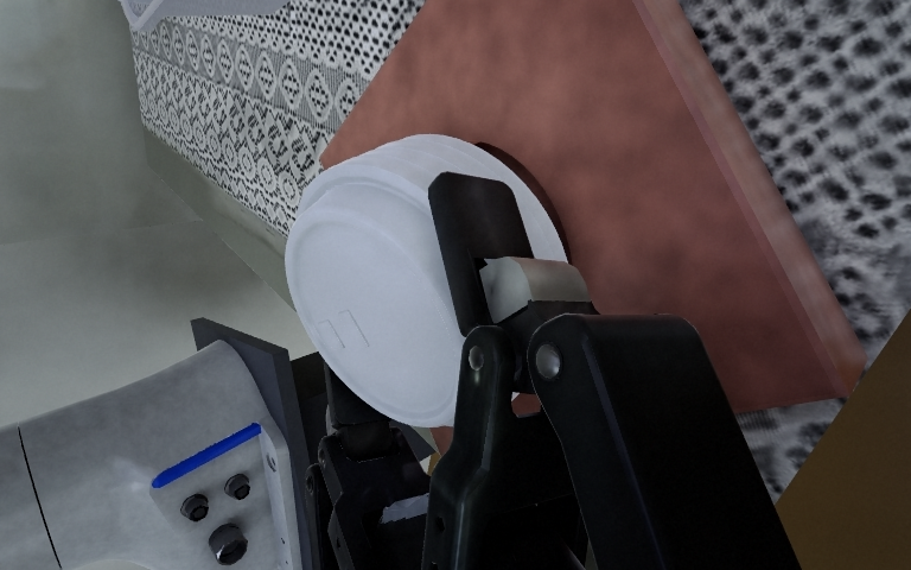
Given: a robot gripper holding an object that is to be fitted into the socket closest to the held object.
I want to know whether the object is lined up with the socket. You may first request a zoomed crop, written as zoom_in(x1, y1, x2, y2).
zoom_in(250, 0, 740, 490)
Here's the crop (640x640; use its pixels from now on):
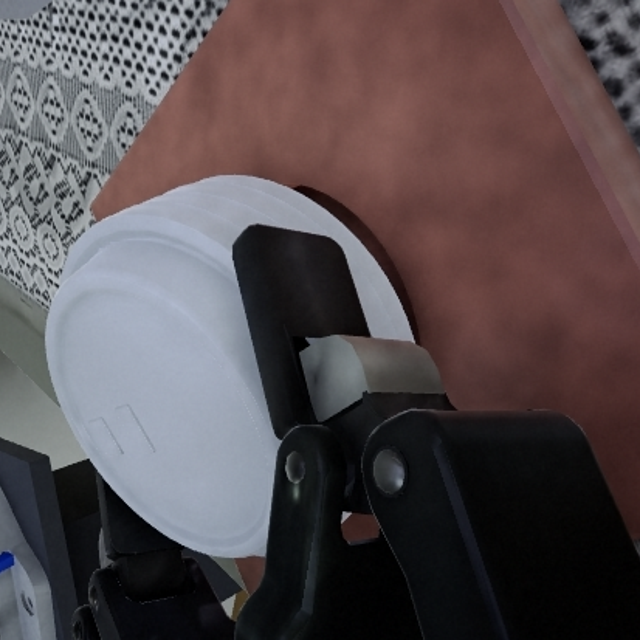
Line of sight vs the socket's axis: 47°
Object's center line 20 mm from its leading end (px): (212, 384)
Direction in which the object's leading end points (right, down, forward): [0.58, -0.46, 0.67]
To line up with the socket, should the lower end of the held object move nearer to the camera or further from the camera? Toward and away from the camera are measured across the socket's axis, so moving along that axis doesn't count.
Further
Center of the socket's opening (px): (281, 352)
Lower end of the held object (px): (264, 345)
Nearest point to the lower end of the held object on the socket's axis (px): (252, 360)
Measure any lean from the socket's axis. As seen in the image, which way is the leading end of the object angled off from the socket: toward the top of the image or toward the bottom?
top
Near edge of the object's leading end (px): (405, 302)
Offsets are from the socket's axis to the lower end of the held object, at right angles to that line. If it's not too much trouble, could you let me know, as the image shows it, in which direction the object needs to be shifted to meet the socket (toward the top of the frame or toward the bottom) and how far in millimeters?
Toward the bottom of the frame, 2.8 mm
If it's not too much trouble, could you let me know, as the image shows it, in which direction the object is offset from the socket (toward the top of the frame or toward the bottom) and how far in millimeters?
Toward the top of the frame, 2.8 mm
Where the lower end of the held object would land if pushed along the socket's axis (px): (294, 337)
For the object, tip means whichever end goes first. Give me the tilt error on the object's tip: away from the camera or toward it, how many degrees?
Away from the camera, 3°
